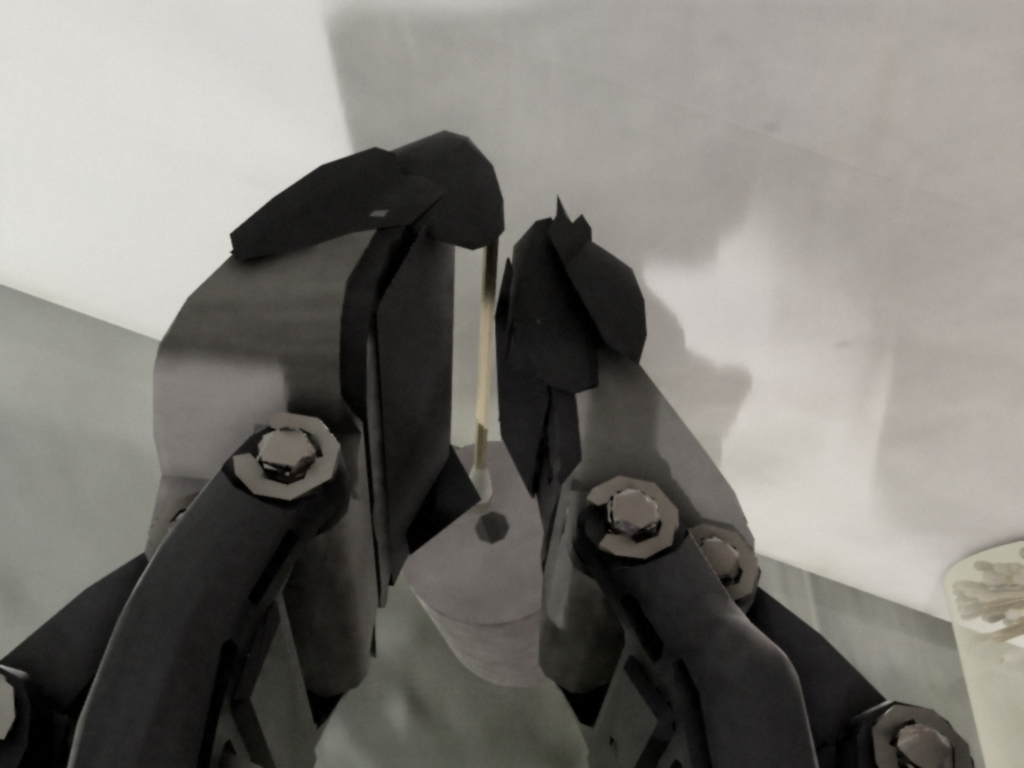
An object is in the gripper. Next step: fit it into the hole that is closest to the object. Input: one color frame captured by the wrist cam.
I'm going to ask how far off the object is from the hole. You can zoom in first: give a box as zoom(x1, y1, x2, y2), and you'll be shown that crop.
zoom(340, 370, 570, 600)
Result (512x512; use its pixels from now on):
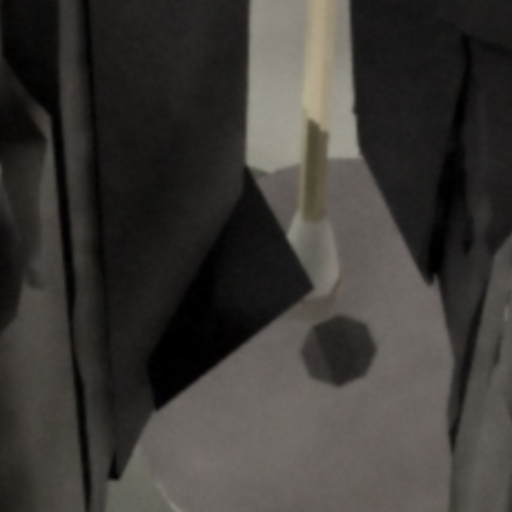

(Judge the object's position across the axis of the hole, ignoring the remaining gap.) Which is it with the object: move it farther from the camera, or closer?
Move it farther from the camera, 2.9 mm.

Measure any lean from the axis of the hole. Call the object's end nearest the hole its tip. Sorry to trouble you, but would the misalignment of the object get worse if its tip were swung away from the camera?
No

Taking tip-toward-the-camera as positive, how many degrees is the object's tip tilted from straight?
9 degrees

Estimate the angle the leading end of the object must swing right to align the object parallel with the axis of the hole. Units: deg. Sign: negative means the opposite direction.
14

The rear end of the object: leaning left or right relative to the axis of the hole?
Right

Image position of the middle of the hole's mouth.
(338, 350)

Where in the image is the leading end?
(306, 309)

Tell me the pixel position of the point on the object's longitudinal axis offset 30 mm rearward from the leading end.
(319, 65)

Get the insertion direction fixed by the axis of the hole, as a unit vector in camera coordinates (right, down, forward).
[0.12, 0.50, 0.86]

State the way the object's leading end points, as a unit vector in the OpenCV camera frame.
[-0.06, 0.68, 0.73]

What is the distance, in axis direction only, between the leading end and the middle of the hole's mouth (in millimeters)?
17.0 mm

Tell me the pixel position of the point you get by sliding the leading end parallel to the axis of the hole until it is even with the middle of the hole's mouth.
(335, 384)
